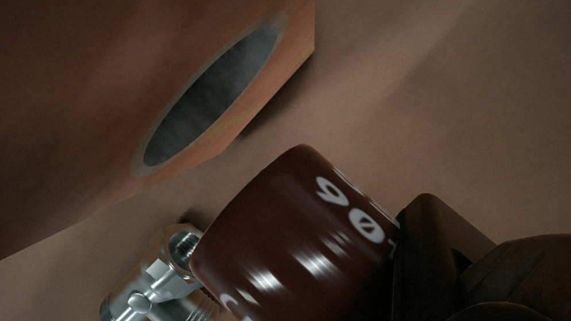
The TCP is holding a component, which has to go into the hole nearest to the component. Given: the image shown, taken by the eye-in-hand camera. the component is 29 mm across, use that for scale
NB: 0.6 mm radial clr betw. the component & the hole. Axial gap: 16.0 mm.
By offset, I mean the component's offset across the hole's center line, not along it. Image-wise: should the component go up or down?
Up
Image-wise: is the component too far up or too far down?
Too far down
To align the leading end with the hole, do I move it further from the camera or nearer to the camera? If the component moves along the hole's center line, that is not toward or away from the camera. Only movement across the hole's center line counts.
Nearer
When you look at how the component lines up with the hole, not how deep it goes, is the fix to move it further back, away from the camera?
No
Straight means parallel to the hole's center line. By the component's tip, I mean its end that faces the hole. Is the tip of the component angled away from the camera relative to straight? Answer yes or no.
yes
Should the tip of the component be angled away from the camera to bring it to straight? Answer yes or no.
no
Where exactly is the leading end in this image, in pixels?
(249, 203)
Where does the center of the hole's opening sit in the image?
(214, 99)
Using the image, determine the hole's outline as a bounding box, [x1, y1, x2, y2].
[143, 24, 277, 166]
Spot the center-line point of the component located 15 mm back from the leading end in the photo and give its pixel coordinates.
(314, 264)
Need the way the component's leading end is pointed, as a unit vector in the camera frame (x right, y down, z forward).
[-0.73, -0.65, 0.19]
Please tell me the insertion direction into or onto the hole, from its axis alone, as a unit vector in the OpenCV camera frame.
[-0.73, -0.68, -0.03]
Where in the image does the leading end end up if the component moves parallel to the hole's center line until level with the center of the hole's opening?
(181, 140)
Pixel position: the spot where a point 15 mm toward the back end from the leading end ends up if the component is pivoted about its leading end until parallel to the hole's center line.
(312, 261)
